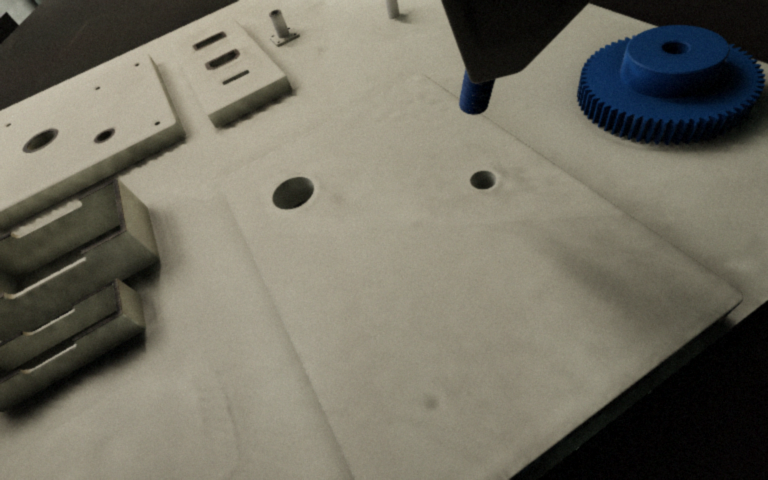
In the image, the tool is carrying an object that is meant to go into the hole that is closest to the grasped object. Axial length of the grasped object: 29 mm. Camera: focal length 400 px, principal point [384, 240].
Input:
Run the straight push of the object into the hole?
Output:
Not yet. Tilt the object's top 12 deg to the left and 8 deg further from the camera, pivoting on its lower end. Move the object 2 mm to the right and 4 mm further from the camera. Then push it straight in.
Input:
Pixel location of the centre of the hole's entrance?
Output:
[483, 179]
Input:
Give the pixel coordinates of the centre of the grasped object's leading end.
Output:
[473, 104]
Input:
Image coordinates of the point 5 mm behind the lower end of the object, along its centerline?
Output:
[476, 90]
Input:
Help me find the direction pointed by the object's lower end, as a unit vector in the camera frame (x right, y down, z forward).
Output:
[0.02, 0.47, 0.88]
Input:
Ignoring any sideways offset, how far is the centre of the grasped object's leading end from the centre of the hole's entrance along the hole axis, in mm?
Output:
35 mm
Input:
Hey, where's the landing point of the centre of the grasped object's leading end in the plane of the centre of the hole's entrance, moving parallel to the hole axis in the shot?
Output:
[476, 188]
